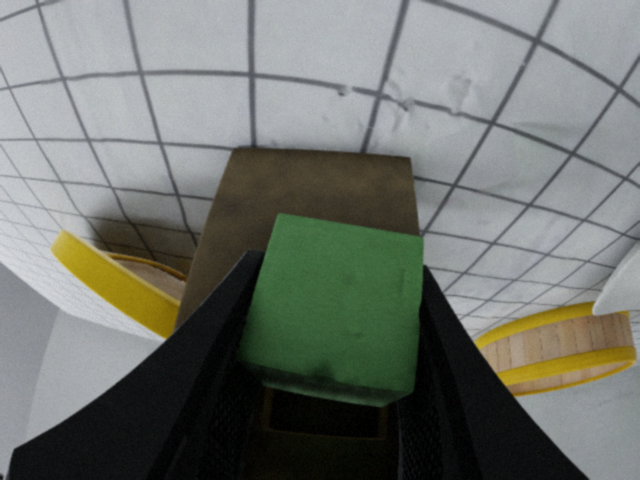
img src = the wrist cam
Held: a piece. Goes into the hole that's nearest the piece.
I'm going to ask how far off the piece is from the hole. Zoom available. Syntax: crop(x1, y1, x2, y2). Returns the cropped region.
crop(110, 150, 440, 480)
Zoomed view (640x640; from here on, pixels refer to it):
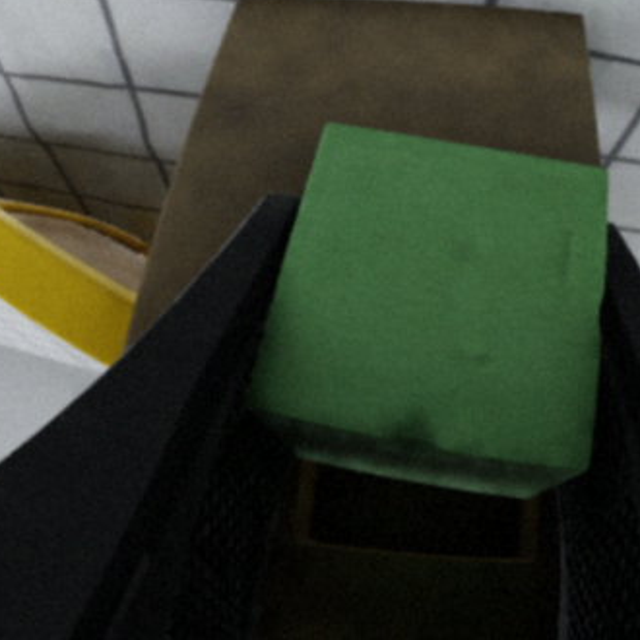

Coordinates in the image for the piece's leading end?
(433, 367)

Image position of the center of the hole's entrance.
(423, 436)

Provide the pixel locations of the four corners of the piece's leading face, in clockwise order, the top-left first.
(350, 247), (553, 280), (529, 499), (296, 458)

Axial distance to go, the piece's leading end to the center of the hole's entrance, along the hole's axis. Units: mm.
Can't tell exactly from nearly end-on: roughly 0 to 6 mm. A look from the side would settle it.

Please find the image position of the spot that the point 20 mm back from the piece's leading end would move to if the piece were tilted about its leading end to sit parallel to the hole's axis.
(439, 324)

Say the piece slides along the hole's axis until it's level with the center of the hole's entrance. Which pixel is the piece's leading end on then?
(433, 368)

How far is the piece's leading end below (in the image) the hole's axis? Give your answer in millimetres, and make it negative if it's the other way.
-10

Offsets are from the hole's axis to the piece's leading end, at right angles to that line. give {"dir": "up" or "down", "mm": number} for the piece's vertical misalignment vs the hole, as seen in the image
{"dir": "up", "mm": 10}

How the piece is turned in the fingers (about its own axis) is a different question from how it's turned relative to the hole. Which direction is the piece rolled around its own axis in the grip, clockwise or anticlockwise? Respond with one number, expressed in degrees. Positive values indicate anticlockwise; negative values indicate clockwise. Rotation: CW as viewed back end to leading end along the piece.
-5

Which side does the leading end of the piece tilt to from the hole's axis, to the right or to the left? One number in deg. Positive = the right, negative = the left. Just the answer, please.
-1

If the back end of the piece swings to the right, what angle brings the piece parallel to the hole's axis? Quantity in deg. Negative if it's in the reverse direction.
-1

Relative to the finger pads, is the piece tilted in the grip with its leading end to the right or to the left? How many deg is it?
1 degree left

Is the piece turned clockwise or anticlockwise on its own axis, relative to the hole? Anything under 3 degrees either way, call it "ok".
clockwise

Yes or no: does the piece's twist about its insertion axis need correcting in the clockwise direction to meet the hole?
No

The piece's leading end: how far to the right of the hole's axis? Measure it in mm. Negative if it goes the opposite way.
2

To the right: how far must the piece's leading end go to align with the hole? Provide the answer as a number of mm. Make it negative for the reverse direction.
-2
